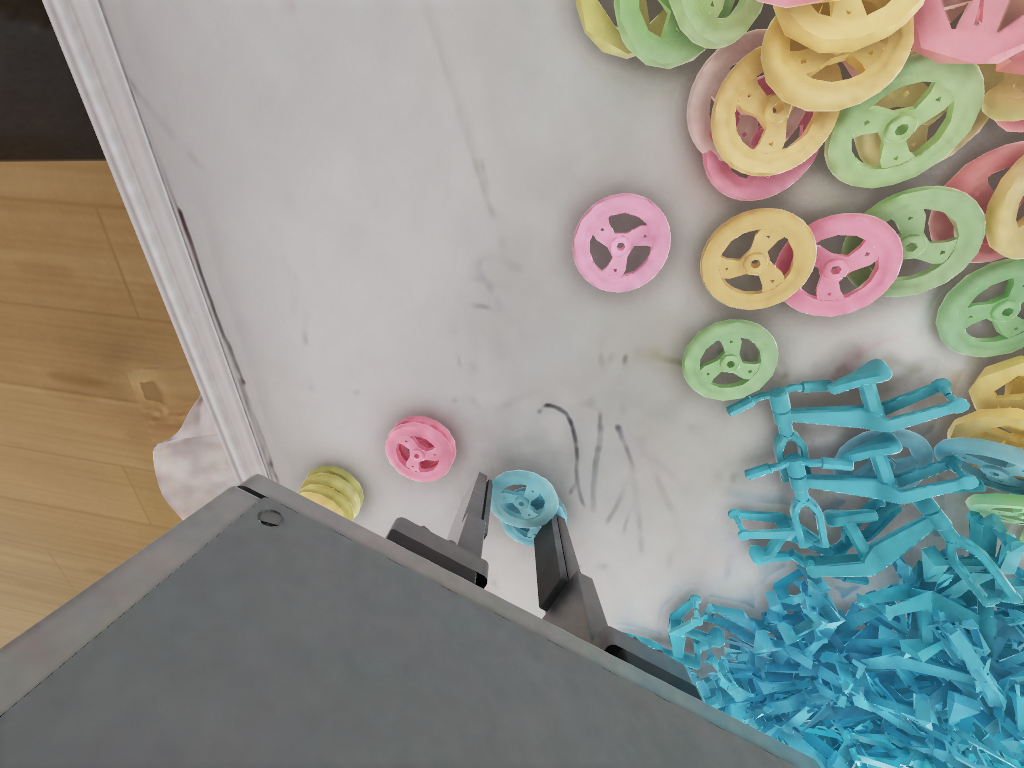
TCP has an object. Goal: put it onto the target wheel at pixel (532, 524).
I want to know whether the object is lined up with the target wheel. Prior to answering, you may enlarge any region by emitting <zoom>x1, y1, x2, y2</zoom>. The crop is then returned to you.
<zoom>400, 390, 610, 600</zoom>
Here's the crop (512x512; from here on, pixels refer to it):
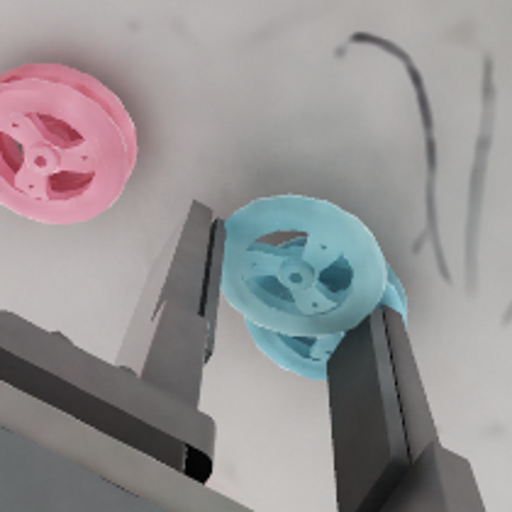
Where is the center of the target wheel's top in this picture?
(322, 327)
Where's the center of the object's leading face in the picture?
(300, 258)
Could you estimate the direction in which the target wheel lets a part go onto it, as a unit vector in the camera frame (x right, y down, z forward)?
[0.18, -0.46, 0.87]
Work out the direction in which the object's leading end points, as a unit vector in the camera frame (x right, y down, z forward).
[0.17, -0.47, 0.87]
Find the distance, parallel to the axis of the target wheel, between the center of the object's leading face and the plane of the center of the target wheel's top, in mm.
1.4 mm
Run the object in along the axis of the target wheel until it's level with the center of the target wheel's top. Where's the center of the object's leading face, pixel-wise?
(301, 252)
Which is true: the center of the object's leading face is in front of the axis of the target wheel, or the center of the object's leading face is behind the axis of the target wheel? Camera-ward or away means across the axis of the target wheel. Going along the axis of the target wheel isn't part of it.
in front
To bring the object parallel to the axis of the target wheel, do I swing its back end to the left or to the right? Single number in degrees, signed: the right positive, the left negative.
-1
